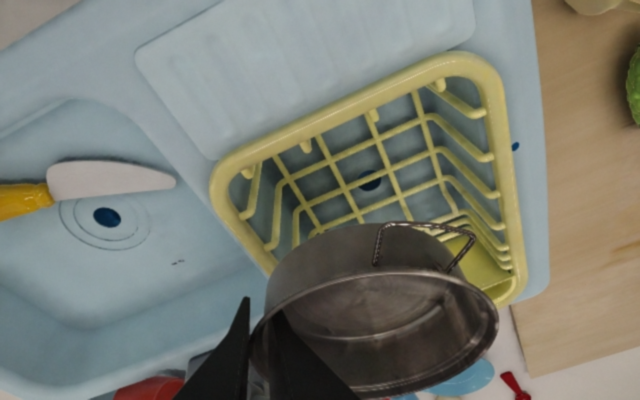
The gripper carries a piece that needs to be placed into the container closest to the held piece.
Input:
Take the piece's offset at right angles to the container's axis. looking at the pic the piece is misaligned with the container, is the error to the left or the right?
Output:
to the left

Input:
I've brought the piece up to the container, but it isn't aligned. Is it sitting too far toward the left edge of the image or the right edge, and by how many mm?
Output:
The left edge, 21 mm

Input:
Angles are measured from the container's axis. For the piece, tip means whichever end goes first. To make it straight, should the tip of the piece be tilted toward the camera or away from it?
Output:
The tip should be tilted 3.2° away from the camera.

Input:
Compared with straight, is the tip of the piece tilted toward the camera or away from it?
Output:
The tip is tilted 3.2° toward the camera.

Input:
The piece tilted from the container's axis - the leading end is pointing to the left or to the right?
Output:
Right

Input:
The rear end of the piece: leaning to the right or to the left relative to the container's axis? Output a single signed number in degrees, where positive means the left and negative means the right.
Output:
2.7

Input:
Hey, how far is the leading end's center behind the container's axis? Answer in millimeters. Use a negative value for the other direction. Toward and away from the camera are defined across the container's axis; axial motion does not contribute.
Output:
-16
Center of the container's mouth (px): (393, 251)
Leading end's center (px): (361, 288)
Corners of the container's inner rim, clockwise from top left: (209, 183), (481, 59), (520, 298), (345, 356)
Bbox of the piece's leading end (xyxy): [268, 220, 454, 337]
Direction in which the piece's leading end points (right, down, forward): [-0.06, -0.64, 0.77]
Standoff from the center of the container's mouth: 32 mm
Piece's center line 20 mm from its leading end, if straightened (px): (370, 325)
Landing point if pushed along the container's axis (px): (350, 242)
